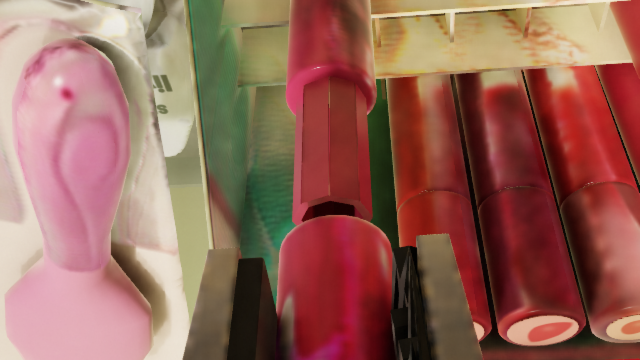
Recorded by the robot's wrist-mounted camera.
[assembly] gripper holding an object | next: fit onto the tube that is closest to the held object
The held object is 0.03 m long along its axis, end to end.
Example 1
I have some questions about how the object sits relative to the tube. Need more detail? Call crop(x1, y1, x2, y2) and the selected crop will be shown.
crop(180, 60, 480, 360)
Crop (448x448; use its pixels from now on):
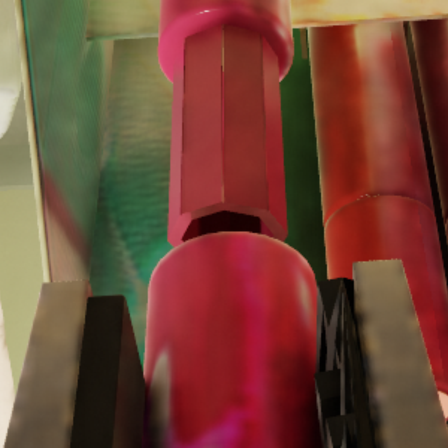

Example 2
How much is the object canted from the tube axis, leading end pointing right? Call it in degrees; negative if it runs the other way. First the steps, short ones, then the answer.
Leading end at (232, 288)
10 mm back along its center line: (234, 367)
If it were straight, that would be at (233, 379)
The difference has a component of 1.0 px right
At about 10.57 px/mm, that's 1.0 / 10.57 = 0.1 mm
Its tail end leans asin(0.1 / 10) = 1° that way, so its leading end points left
So: -1

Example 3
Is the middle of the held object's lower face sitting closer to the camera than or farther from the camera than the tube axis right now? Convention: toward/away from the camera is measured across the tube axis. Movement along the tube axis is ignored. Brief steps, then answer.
Leading end at (232, 288), tube at (227, 237)
Gap along the axis ≈ 7.7 mm
Pushed straight on, it lands at (231, 226)
Its miss has a component of 11.0 px closer to the camera
Scale that way ≈ 5.29 px/mm
Offset = 11.0 / 5.29 = 2.1 mm
So: Closer

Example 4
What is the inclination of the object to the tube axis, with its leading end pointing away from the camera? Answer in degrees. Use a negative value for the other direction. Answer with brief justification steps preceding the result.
If it were straight, the object would be seen about 59° from end-on
It's seen about 47° from end-on
Its tail end leans 59 - 47 = 12° closer to the camera, so its leading end points farther from the camera
So: 12
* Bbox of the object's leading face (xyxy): [149, 228, 315, 342]
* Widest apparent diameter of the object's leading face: 167 px
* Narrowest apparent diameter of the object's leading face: 114 px
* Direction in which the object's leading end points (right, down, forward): [0.00, -0.65, 0.76]
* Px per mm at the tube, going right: 9.3
